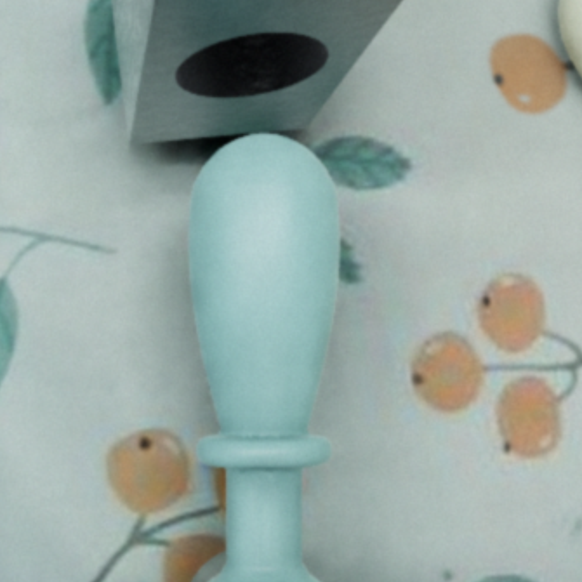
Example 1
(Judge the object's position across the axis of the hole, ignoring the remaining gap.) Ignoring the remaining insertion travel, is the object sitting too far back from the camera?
Yes.
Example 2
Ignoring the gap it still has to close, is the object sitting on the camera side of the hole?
No
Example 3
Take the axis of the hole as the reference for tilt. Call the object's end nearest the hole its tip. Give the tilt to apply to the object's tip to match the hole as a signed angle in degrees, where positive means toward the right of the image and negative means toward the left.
-10°
